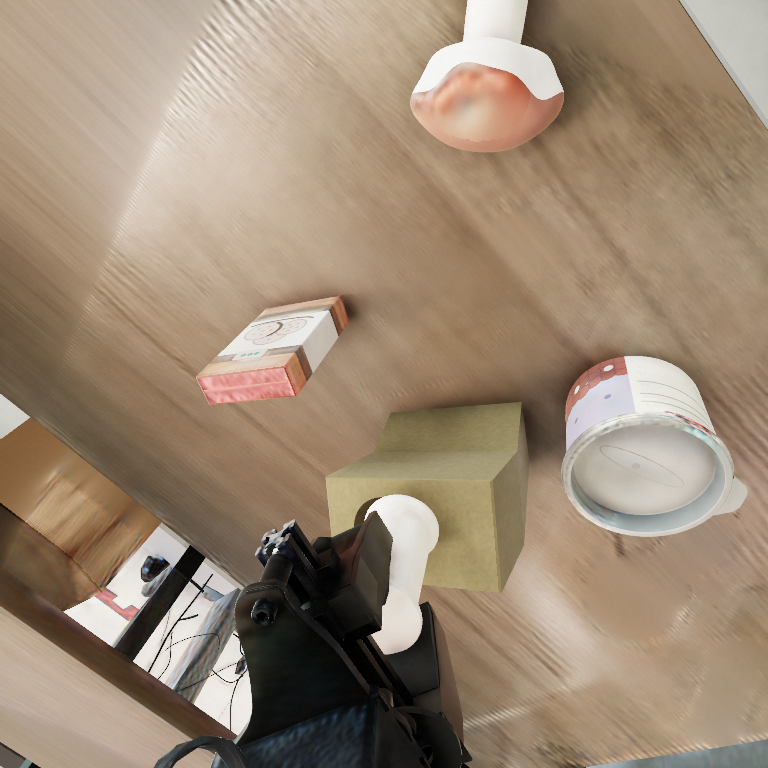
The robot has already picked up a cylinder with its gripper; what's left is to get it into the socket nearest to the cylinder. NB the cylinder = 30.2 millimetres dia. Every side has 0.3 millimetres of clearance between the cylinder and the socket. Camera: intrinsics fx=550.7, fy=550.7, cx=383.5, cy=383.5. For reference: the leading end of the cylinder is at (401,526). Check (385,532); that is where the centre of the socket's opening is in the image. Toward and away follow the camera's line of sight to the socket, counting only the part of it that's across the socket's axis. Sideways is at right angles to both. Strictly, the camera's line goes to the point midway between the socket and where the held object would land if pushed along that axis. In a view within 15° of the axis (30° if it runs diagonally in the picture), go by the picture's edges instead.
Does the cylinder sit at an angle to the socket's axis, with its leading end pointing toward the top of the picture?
Yes
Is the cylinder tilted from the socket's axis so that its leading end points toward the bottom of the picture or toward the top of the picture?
Up
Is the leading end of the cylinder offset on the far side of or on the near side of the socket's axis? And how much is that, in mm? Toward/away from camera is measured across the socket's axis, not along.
Near side, 14.6 mm
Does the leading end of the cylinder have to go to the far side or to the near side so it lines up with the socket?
Far side
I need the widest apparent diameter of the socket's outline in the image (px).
73 px
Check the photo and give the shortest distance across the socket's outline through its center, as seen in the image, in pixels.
61 px
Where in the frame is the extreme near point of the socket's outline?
(409,511)
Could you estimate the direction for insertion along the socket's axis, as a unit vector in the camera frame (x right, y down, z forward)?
[0.41, -0.11, 0.91]
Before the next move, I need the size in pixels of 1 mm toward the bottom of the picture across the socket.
2.4
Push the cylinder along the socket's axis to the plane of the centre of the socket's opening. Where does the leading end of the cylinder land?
(412,517)
